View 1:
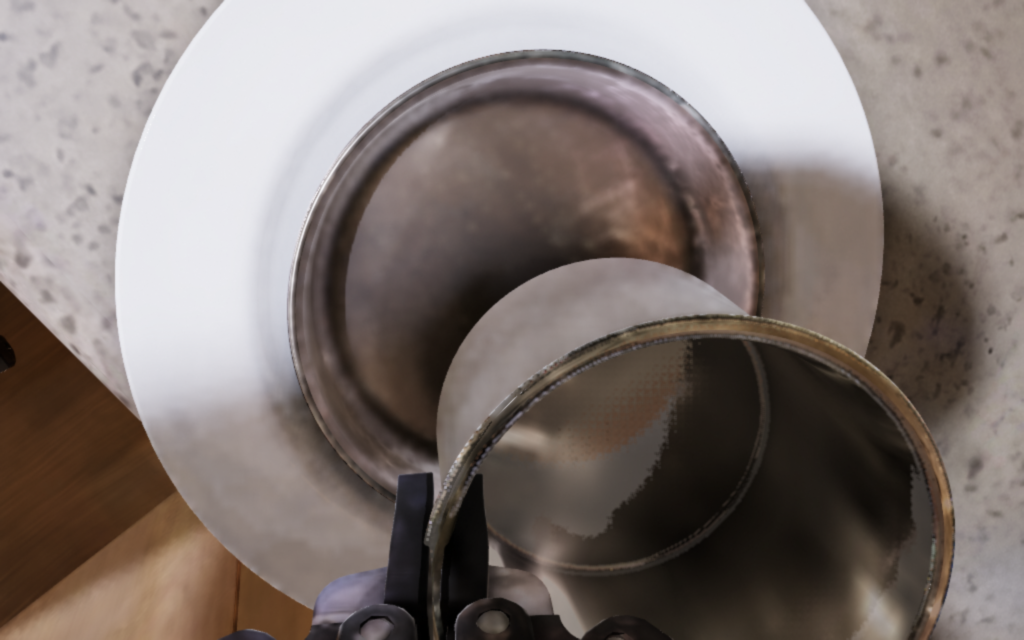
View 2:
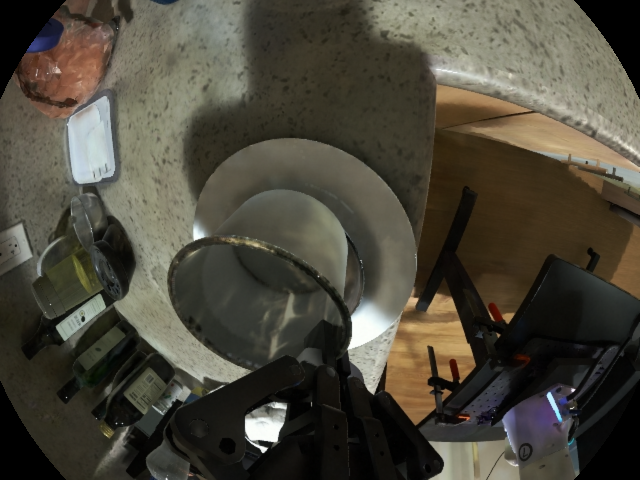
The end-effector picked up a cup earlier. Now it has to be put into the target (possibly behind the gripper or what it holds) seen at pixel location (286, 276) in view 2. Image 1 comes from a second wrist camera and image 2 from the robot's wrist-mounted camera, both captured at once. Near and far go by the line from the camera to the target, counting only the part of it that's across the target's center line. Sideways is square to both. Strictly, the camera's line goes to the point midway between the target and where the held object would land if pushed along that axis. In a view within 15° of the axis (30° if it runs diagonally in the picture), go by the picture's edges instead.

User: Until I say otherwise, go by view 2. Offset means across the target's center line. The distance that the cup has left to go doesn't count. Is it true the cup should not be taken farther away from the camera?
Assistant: No
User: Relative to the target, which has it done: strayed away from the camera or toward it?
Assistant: toward
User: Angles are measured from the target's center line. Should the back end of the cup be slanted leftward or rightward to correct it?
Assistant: It should be slanted leftward.
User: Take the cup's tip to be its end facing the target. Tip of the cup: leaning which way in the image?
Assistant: Left
